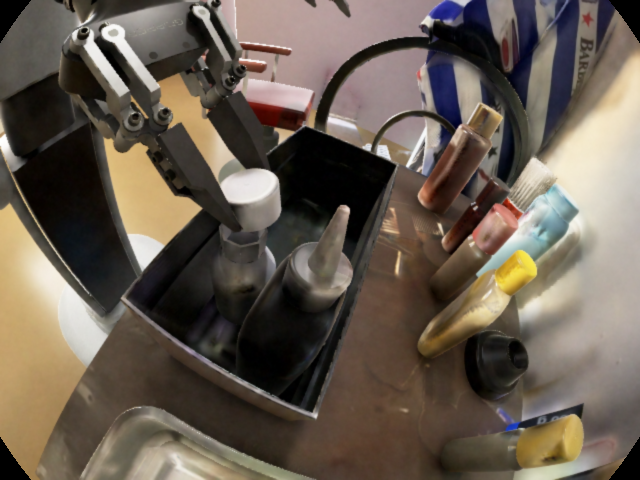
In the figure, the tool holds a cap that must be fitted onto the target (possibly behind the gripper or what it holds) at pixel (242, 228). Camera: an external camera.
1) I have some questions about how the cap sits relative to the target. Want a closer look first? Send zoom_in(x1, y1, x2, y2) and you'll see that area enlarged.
zoom_in(170, 130, 300, 260)
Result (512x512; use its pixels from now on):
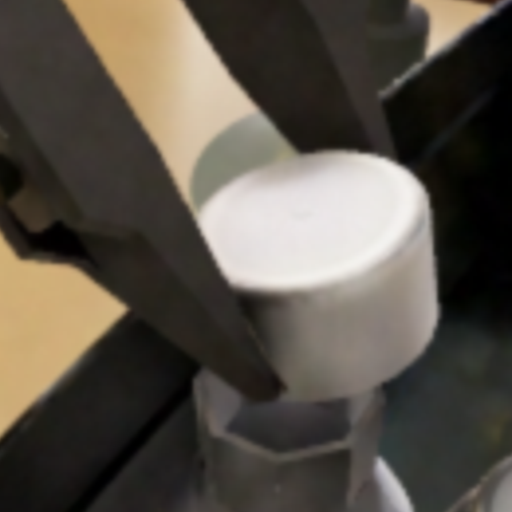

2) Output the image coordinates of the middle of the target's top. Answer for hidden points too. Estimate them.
(287, 387)

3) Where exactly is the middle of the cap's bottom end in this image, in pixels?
(325, 322)

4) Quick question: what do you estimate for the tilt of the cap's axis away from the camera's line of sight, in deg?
49°

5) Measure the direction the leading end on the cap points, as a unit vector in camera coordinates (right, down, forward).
[0.00, 0.66, 0.75]

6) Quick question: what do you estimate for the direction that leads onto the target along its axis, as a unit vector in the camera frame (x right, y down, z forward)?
[-0.23, 0.64, 0.73]

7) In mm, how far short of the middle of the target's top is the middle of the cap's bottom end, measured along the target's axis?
6 mm

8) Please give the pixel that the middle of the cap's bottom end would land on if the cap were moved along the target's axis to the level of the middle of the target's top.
(323, 353)

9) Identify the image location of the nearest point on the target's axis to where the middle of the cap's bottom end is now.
(288, 356)

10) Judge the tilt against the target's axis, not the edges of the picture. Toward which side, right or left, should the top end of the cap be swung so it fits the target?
right

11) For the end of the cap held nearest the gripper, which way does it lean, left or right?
left

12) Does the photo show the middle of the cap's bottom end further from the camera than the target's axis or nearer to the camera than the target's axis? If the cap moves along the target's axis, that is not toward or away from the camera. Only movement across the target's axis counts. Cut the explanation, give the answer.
further

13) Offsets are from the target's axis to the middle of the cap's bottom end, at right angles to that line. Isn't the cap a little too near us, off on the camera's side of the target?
No

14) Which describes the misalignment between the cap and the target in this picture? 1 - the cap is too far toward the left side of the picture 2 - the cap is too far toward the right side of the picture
2

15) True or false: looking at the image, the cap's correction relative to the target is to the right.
False
